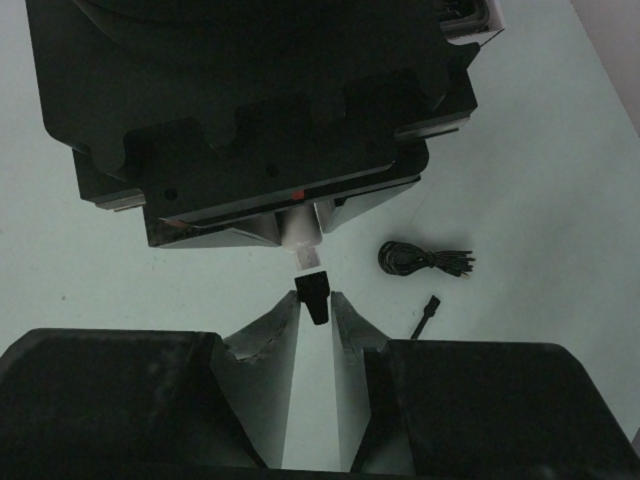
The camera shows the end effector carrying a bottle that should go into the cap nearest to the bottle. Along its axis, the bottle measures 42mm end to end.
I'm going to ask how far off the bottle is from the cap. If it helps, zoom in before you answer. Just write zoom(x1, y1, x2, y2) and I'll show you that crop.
zoom(240, 190, 340, 290)
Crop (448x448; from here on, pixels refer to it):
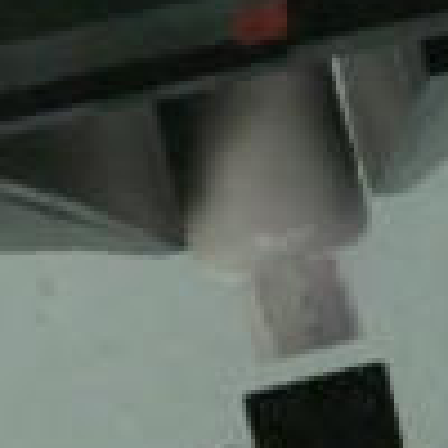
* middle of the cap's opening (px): [313, 377]
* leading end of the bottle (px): [311, 352]
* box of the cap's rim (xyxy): [253, 362, 373, 392]
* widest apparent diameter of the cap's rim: 124 px
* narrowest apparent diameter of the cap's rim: 3 px
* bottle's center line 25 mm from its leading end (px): [254, 130]
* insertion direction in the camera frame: [0.24, 0.97, -0.09]
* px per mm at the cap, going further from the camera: 0.2
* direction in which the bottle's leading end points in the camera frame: [0.25, 0.96, -0.09]
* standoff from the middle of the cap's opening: 2.7 mm
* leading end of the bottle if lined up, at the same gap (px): [307, 353]
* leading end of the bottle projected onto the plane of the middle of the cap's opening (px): [317, 376]
